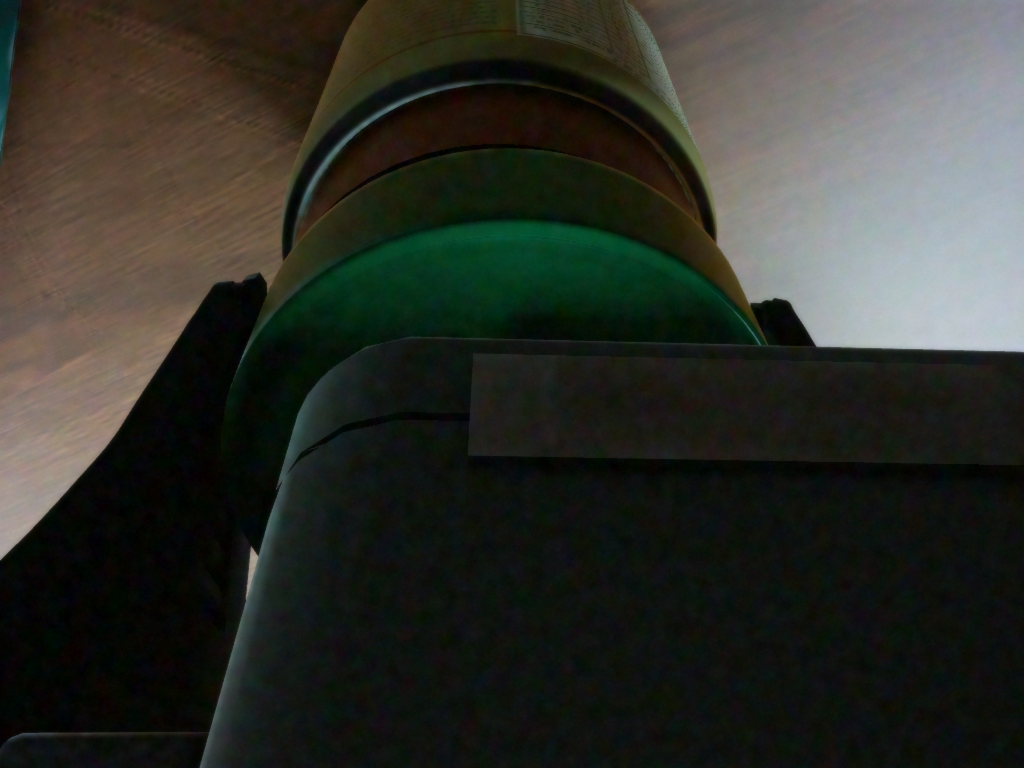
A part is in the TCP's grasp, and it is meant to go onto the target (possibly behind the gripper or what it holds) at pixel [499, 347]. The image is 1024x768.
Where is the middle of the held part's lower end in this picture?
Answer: [505, 384]
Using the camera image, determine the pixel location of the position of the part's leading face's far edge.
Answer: [506, 565]
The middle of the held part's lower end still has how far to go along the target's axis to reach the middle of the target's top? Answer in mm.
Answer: 4 mm
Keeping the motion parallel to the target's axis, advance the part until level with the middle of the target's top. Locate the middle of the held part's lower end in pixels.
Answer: [505, 367]
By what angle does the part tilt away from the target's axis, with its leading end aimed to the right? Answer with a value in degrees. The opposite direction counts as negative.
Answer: -1
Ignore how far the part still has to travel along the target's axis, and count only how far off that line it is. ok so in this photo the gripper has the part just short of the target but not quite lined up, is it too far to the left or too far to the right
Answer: too far to the right
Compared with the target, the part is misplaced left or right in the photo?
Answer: Right
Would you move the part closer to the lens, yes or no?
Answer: Yes
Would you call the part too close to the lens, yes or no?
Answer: No
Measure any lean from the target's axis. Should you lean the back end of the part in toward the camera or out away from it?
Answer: away
